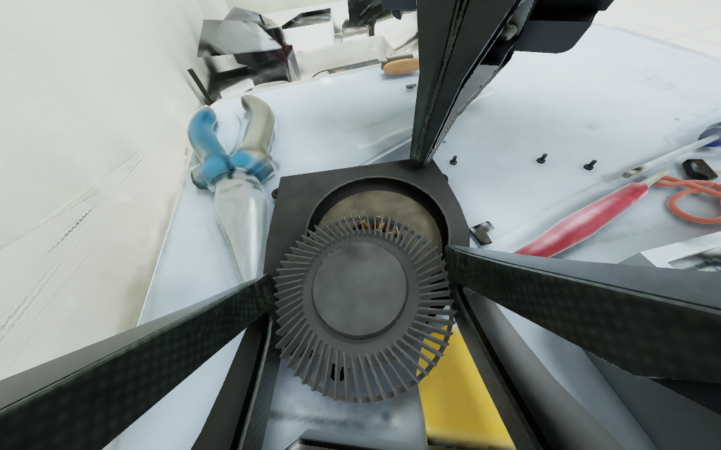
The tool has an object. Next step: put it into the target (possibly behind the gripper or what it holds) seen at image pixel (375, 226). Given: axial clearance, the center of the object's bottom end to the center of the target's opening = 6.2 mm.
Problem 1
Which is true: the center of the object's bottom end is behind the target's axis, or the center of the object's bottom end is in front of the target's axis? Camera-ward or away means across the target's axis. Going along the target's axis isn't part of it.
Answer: in front
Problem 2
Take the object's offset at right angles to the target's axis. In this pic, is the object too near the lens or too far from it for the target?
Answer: Too near
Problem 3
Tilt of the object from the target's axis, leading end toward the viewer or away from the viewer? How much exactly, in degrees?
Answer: toward, 1 degree
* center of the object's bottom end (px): (360, 288)
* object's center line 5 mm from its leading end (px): (358, 283)
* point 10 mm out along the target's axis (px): (374, 212)
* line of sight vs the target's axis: 33 degrees
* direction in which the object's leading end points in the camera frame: [0.10, 0.56, 0.82]
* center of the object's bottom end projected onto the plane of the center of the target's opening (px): (361, 293)
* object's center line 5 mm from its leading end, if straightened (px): (359, 283)
